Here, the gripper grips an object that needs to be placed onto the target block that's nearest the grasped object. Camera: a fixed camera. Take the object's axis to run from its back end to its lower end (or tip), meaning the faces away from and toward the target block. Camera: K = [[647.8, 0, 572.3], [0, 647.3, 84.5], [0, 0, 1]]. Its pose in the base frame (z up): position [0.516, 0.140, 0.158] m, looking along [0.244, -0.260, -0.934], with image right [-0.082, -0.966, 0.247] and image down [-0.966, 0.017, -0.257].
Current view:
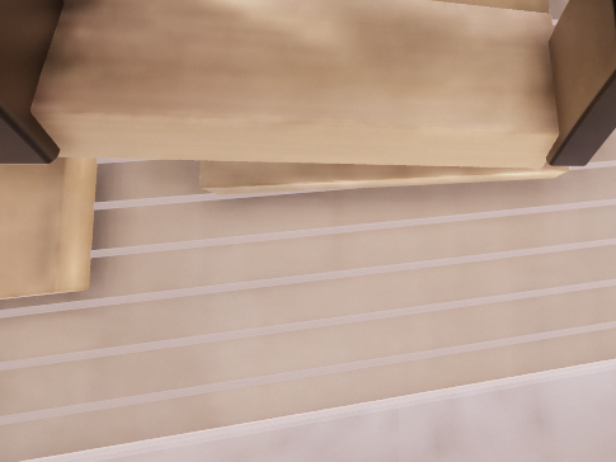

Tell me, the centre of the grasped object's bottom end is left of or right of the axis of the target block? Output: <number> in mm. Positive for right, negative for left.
-11.2
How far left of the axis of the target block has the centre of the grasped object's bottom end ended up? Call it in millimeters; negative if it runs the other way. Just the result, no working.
11.2
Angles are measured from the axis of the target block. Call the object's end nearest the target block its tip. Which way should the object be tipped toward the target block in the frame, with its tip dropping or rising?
rising
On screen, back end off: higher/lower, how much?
Higher, 16°
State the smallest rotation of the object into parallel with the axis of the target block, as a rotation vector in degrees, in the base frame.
[-7, -15, 0]
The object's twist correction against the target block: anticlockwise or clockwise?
The twist correction is anticlockwise.
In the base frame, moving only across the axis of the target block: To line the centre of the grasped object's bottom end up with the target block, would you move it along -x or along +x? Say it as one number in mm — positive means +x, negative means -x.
0.4
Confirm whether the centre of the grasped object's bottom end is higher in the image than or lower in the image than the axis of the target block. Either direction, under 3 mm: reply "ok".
ok
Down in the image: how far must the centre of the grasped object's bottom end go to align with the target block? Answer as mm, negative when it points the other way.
-1.4
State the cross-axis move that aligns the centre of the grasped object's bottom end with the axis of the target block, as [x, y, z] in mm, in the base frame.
[0.4, -11.2, 0.0]
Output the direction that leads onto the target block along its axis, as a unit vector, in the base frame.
[0.00, 0.00, -1.00]
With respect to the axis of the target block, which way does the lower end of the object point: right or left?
Left
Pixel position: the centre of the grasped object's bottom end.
[329, 97]
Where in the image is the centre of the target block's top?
[396, 122]
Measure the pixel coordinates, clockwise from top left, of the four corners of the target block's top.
[207, 65], [562, 65], [569, 174], [198, 190]
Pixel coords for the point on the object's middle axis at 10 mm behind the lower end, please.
[330, 67]
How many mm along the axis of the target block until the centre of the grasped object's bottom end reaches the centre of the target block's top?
Unclear from nearly end-on: about 13 to 28 mm. A look from the side would settle it.
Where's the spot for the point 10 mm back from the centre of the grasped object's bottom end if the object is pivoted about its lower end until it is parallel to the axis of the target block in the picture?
[322, 82]
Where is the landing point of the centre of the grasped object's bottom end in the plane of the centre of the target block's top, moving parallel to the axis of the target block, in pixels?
[341, 126]
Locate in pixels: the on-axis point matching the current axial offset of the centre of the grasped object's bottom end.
[395, 93]
